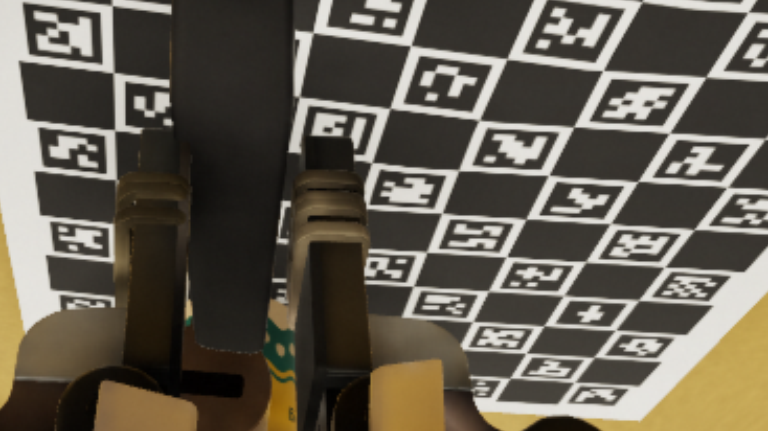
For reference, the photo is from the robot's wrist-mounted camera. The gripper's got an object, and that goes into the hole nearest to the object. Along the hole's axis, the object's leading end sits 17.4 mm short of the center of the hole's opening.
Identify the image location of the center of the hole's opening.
(204, 383)

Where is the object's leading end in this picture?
(230, 344)

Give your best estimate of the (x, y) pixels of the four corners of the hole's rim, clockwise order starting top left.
(167, 368), (245, 374), (242, 398), (163, 392)

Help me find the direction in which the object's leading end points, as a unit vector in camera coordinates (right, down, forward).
[-0.05, 0.52, 0.86]

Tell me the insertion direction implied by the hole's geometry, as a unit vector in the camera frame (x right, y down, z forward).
[-0.06, 0.51, 0.86]

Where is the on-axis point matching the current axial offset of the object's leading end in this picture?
(204, 347)

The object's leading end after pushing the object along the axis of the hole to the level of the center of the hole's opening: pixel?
(229, 380)

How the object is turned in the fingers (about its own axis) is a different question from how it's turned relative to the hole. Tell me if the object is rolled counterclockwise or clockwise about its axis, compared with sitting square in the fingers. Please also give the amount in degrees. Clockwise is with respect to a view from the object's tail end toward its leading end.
7° clockwise

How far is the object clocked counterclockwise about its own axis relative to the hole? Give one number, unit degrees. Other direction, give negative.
-2
